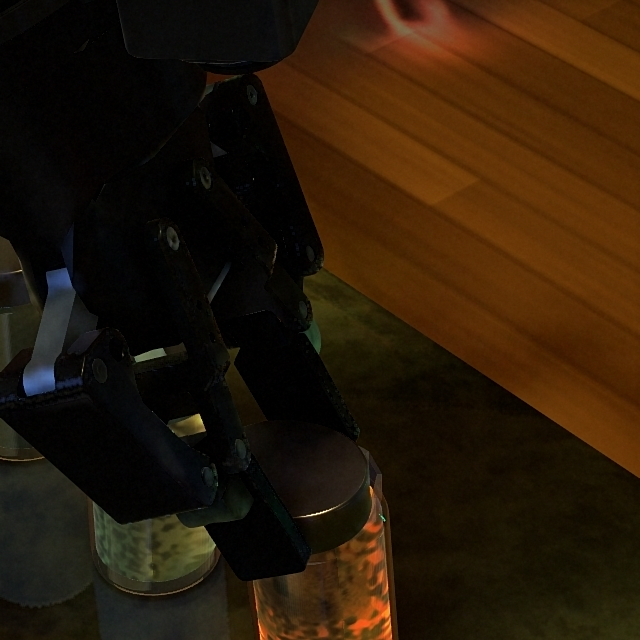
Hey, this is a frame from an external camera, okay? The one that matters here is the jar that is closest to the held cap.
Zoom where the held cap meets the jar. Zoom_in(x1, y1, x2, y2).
zoom_in(110, 300, 450, 640)
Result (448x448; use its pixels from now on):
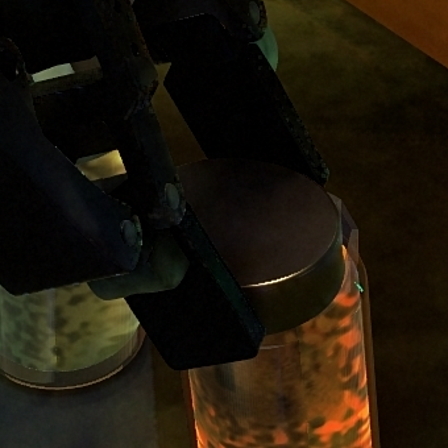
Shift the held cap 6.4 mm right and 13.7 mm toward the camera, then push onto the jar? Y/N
No. That move goes the wrong way. Tilt the held cap's rear end 3° toward the camera, pivoting on its lower end. Move the held cap 6.4 mm right and 13.7 mm away from the camera. Then guide it straight on.
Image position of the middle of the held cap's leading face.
[235, 267]
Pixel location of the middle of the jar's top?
[264, 234]
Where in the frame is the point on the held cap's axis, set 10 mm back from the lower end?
[235, 230]
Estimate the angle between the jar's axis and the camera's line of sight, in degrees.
48°
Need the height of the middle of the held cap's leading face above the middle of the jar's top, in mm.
3.2 mm
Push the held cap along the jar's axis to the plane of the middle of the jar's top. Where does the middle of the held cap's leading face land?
[235, 279]
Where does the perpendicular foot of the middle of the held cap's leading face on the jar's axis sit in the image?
[264, 223]
